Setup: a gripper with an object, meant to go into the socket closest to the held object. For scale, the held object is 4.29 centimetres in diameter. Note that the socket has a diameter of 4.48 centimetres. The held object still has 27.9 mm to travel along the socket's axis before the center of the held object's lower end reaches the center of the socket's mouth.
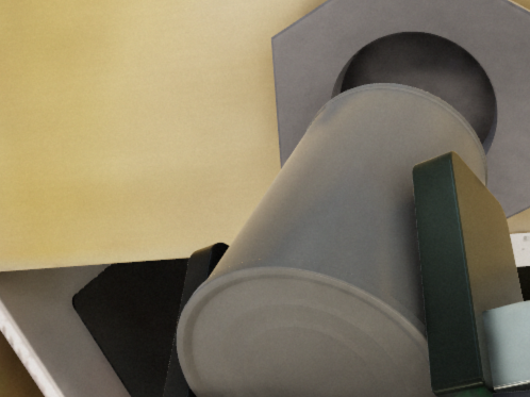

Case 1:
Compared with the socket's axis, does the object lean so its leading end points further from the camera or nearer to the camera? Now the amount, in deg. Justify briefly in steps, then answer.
Leading end at (392, 168)
50 mm back along its center line: (330, 326)
If it were straight, that would be at (355, 269)
The difference has a component of 67.5 px further from the camera
At about 5.61 px/mm, that's 67.5 / 5.61 = 12.0 mm
Its rear end leans asin(12.0 / 50) = 14° that way, so its leading end points nearer to the camera
Answer: nearer, 14°

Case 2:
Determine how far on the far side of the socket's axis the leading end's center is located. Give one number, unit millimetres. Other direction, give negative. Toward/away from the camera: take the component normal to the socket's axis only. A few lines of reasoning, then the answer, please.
Leading end at (392, 168), socket at (411, 115)
Gap along the axis ≈ 27.9 mm
Pushed straight in, it lands at (404, 136)
Its miss has a component of 22.8 px further from the camera
Scale that way ≈ 3.58 px/mm
Offset = 22.8 / 3.58 = 6.4 mm
Answer: +6.4

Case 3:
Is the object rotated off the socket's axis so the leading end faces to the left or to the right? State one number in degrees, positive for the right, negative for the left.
+1
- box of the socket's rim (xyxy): [330, 31, 497, 194]
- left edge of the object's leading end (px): (305, 135)
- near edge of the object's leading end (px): (421, 89)
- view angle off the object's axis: 33°
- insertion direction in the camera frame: [0.19, -0.23, 0.95]
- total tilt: 14°
